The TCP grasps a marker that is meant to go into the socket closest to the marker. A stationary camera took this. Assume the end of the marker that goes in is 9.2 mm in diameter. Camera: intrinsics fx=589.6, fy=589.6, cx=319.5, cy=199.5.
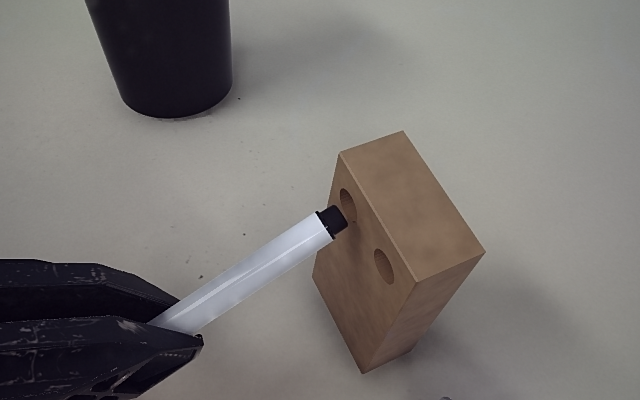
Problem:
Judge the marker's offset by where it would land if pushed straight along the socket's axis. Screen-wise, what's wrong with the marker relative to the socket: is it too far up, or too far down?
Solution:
It's too far down on the screen.
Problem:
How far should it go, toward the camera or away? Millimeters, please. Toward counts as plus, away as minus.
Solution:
-3.5 mm
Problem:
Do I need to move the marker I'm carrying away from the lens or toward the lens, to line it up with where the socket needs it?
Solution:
I need to move it away from the lens.
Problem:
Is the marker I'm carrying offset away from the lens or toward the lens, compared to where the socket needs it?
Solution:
It's offset toward the lens.
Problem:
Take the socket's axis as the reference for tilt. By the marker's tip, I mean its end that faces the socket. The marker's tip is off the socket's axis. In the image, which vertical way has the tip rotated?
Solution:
Up
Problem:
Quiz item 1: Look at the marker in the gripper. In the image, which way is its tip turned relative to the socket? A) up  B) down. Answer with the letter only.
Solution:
A
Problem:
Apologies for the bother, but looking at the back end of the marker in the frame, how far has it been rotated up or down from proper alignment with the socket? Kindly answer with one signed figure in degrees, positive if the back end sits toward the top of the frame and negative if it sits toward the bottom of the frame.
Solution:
-13°
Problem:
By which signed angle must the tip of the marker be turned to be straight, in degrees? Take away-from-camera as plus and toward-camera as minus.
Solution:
+18°
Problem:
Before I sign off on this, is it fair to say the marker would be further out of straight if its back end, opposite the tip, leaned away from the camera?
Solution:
Yes
